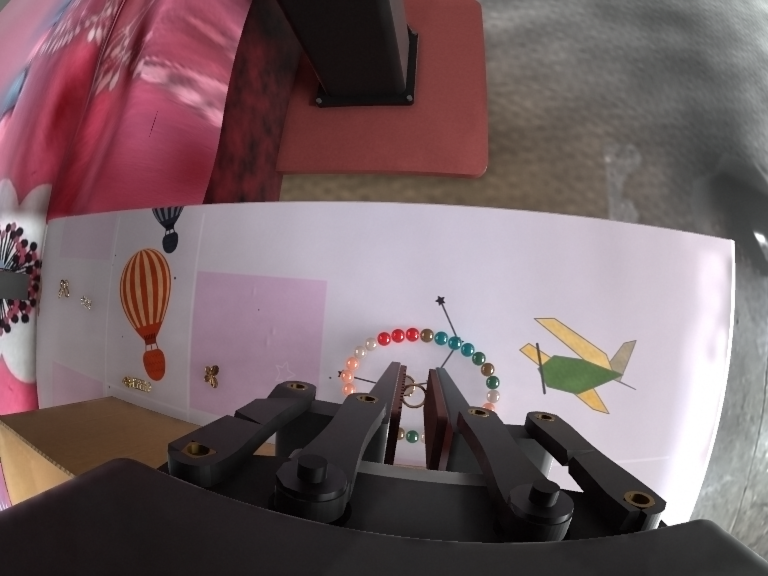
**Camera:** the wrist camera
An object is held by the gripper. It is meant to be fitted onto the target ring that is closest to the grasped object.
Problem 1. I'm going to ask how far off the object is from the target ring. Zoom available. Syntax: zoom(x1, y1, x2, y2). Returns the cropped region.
zoom(380, 340, 480, 440)
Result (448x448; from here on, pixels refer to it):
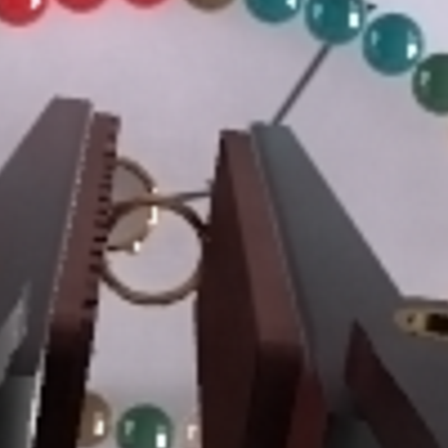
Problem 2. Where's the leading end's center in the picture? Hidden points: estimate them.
(149, 248)
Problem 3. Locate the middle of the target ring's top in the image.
(109, 208)
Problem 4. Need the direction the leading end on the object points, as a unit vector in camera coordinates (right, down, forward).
[0.09, -0.03, 1.00]
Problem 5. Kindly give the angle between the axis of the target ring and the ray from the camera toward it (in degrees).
12 deg
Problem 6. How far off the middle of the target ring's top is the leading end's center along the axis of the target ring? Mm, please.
Can't tell exactly from nearly end-on: about 9 to 30 mm. A side view would settle it.
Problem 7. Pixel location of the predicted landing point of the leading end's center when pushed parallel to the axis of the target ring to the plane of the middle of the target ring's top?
(163, 204)
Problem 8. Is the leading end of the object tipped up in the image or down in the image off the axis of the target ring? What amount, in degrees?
Hard to tell from this view: probably between 20 deg up and 28 deg down. A closer look or another angle would help.
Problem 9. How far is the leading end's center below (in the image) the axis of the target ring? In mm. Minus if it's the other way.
-0.6
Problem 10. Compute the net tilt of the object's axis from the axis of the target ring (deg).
7 deg
